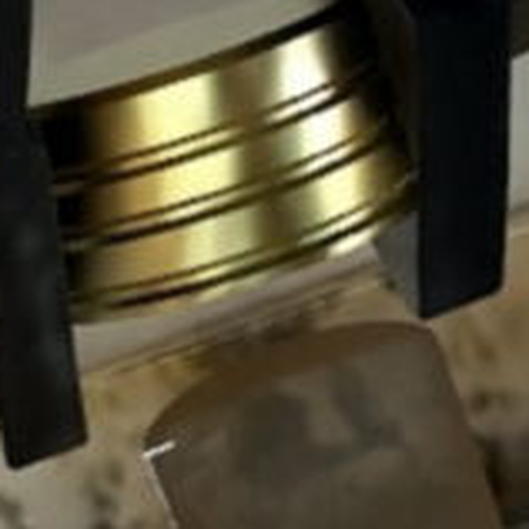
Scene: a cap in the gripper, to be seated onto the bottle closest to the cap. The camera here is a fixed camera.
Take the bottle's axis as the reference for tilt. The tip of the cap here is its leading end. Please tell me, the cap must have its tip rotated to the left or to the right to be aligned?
To the right.
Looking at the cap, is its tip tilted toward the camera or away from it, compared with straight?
toward
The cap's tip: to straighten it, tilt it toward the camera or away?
Away, by 7°.
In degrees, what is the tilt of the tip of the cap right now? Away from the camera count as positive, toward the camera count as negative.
-7°
